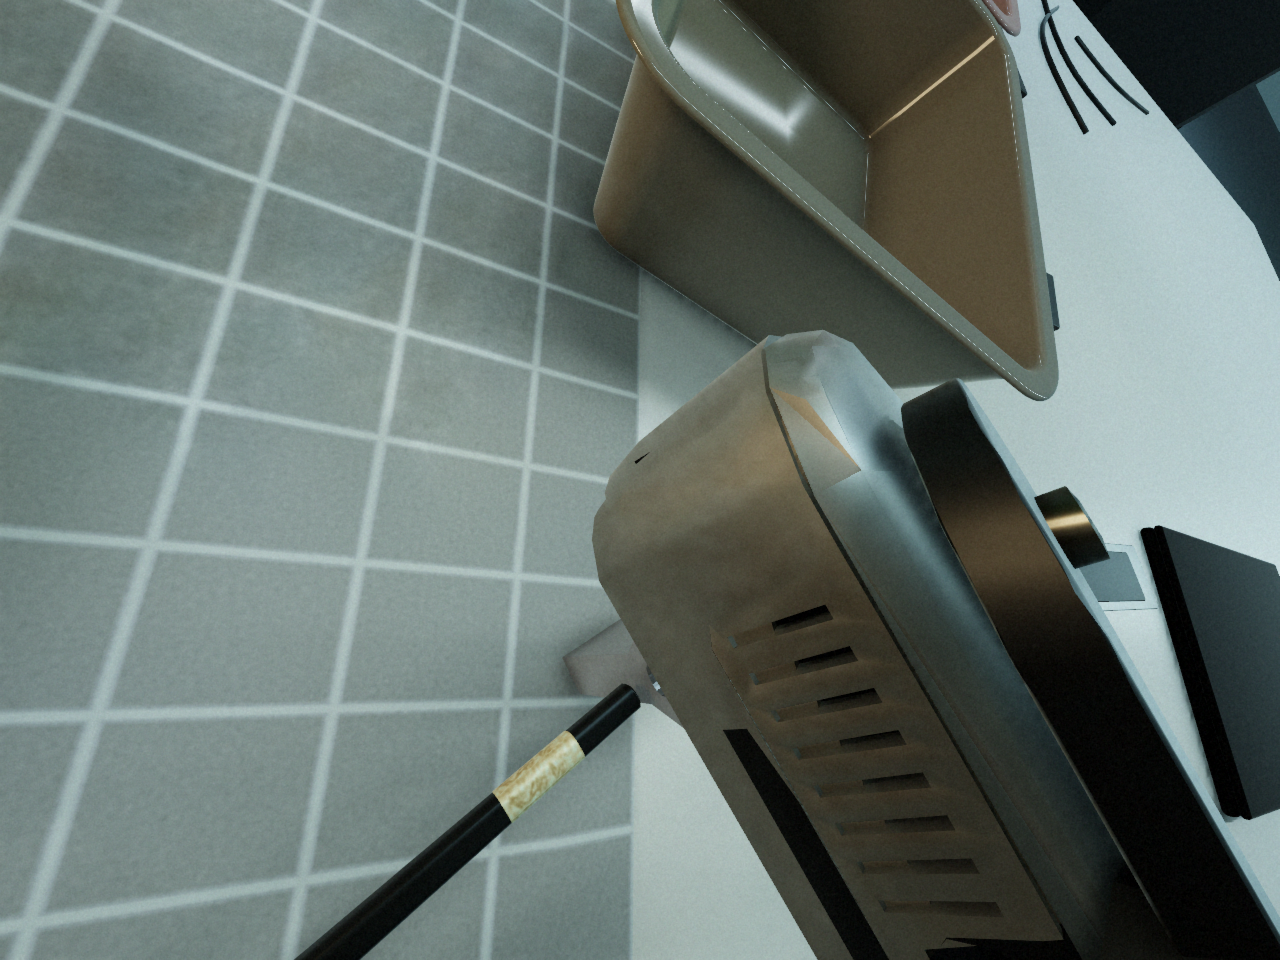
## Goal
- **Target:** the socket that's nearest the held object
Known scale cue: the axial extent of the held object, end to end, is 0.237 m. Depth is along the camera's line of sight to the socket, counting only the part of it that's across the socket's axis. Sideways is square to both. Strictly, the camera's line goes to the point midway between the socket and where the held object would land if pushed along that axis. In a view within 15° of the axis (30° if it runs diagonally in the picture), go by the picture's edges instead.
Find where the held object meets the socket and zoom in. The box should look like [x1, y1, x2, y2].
[540, 620, 700, 780]
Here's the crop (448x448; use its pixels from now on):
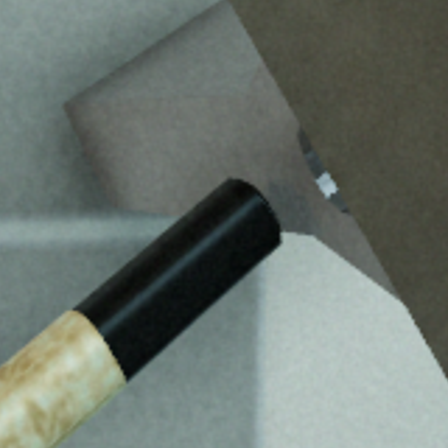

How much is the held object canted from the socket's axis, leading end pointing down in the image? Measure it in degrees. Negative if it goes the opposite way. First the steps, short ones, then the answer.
Leading end at (258, 206)
10 mm back along its center line: (176, 278)
If it were straight, that would be at (175, 271)
The difference has a component of 6.1 px down in the image
At about 11.72 px/mm, that's 6.1 / 11.72 = 0.5 mm
Its tail end leans asin(0.5 / 10) = 3° that way, so its leading end points up in the image
Answer: -3

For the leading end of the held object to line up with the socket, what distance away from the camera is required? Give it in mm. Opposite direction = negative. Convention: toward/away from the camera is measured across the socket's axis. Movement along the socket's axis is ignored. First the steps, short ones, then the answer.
Leading end at (258, 206), socket at (337, 169)
Gap along the axis ≈ 4.3 mm
Pushed straight in, it lands at (292, 180)
Its miss has a component of 43.2 px farther from the camera
Scale that way ≈ 4.75 px/mm
Offset = 43.2 / 4.75 = 9.1 mm
Answer: -9.1

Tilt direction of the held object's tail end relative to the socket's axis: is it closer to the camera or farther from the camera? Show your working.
Leading end at (258, 206)
10 mm back along its center line: (176, 278)
If it were straight, that would be at (175, 271)
The difference has a component of 3.7 px farther from the camera
At about 3.94 px/mm, that's 3.7 / 3.94 = 0.9 mm
Its tail end leans asin(0.9 / 10) = 5° that way, so its leading end points closer to the camera
Answer: Farther

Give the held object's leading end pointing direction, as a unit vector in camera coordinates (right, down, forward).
[0.73, -0.44, 0.51]

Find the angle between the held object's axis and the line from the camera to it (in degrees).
72
